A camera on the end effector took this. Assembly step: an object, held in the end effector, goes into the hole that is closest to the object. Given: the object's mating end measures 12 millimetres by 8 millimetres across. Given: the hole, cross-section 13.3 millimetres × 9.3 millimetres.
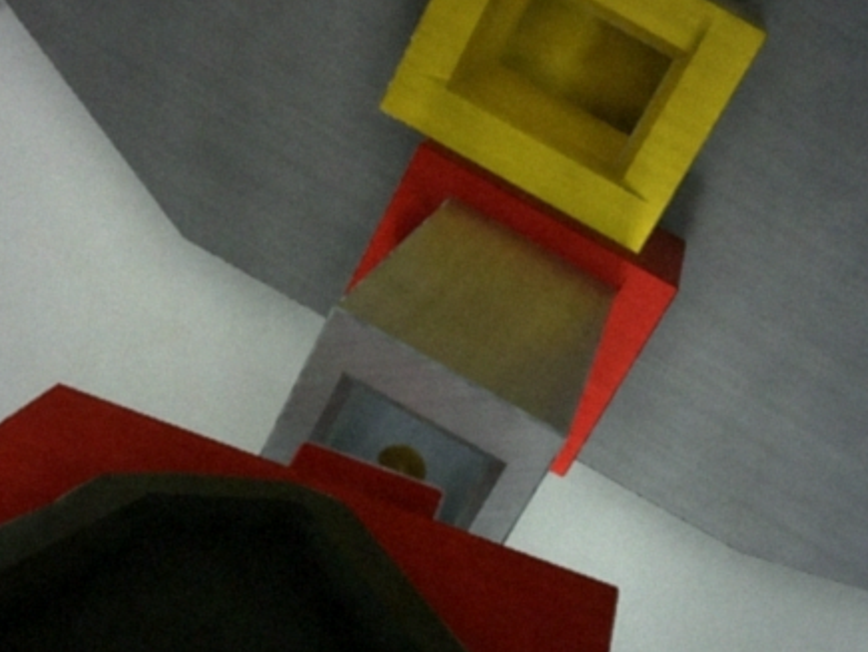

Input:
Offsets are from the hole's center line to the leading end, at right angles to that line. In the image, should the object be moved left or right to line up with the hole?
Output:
Right

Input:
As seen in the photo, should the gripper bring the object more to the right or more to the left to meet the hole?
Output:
It should bring it more to the right.

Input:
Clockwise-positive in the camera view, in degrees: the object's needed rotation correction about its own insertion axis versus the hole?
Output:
11°

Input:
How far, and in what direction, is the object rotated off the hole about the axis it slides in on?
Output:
11 degrees counterclockwise

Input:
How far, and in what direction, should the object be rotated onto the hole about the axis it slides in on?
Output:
11 degrees clockwise

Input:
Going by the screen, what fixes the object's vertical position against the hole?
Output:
Bring it higher

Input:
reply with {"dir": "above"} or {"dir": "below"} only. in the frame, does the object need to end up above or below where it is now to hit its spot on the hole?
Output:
{"dir": "above"}

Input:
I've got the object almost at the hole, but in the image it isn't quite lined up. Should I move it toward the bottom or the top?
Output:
top
